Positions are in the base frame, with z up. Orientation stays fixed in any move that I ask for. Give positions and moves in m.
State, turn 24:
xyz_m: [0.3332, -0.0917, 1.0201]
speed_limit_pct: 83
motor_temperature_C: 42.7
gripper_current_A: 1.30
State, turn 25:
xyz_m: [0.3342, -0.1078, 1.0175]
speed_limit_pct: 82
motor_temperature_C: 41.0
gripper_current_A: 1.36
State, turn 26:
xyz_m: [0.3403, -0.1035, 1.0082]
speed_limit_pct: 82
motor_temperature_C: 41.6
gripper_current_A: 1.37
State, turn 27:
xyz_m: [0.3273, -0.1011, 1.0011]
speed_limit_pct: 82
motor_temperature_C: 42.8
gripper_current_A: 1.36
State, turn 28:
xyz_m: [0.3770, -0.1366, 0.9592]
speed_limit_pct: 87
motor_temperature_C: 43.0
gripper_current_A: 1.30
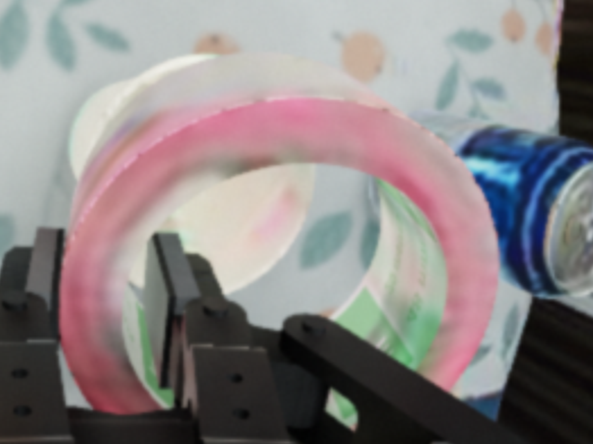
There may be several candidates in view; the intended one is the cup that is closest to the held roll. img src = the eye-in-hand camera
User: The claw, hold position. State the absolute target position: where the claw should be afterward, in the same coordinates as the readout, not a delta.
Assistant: [0.3770, -0.1366, 0.9592]

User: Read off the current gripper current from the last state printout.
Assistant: 1.30 A

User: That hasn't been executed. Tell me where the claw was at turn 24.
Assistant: [0.3332, -0.0917, 1.0201]

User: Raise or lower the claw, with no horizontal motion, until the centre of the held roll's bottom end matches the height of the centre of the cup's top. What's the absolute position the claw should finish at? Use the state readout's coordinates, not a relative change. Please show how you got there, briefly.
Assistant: Now at [0.3770, -0.1366, 0.9592]
Move by [0.0000, 0.0000, -0.0226]
x: 0.3770 + 0.0000 = 0.3770
y: -0.1366 + 0.0000 = -0.1366
z: 0.9592 - 0.0226 = 0.9366
Final answer: [0.3770, -0.1366, 0.9366]
